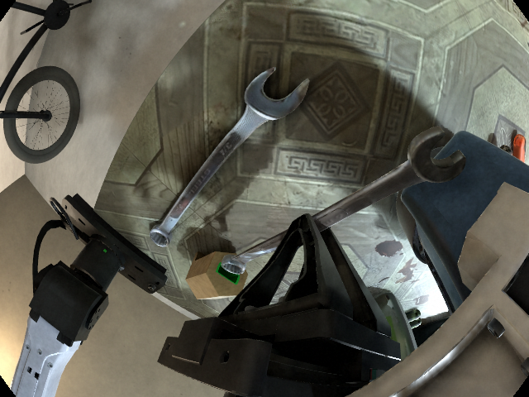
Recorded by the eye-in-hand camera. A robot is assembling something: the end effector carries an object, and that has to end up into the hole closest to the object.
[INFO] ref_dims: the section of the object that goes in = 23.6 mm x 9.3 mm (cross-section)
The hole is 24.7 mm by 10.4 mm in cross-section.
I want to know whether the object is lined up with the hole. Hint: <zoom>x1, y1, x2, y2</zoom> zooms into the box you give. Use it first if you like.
<zoom>160, 190, 300, 330</zoom>
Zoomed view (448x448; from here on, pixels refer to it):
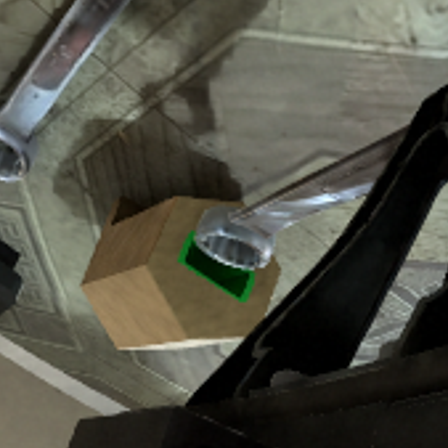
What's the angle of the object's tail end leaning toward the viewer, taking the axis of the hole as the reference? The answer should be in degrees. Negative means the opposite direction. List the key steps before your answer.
If it were straight, the object would be seen about 36° from end-on
It's seen about 33° from end-on
Its tail end leans 36 - 33 = 3° toward the viewer, so its leading end points away from the viewer
=> 3
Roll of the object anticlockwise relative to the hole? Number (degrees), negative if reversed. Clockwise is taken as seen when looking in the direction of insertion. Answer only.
4
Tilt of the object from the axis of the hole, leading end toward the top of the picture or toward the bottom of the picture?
Down
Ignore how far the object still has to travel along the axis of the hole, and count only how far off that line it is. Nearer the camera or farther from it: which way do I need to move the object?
Farther from it.
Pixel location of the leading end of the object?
(215, 245)
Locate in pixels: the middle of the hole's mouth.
(218, 267)
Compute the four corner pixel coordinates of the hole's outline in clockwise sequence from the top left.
(194, 235), (251, 273), (241, 299), (183, 261)
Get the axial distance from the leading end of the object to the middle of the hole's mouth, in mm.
11.0 mm
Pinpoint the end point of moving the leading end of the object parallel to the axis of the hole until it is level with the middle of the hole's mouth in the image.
(196, 252)
